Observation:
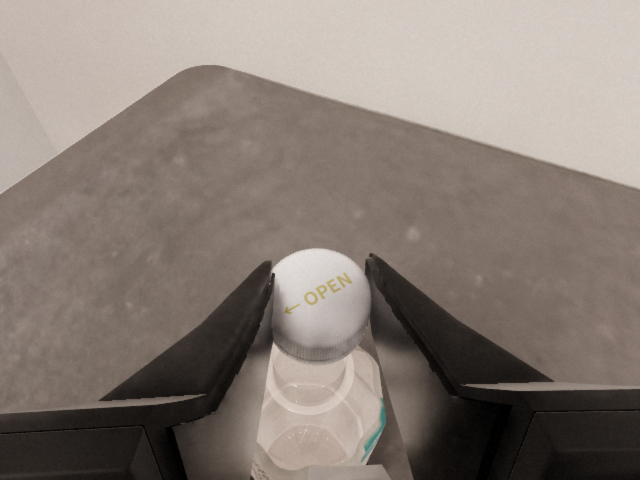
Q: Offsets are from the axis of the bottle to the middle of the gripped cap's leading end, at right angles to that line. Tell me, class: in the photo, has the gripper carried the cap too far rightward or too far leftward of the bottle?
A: It has carried it too far rightward.
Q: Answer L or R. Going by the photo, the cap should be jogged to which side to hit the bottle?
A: L
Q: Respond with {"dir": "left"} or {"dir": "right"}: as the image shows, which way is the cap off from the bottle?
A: {"dir": "right"}
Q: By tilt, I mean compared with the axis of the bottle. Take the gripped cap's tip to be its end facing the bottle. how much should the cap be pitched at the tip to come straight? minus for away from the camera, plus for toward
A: +6.4°
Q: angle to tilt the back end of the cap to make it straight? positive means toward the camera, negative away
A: -6.4°
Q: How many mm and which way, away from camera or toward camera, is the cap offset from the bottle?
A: 4 mm away from the camera.
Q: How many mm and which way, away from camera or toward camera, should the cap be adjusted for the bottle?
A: 4 mm toward the camera.
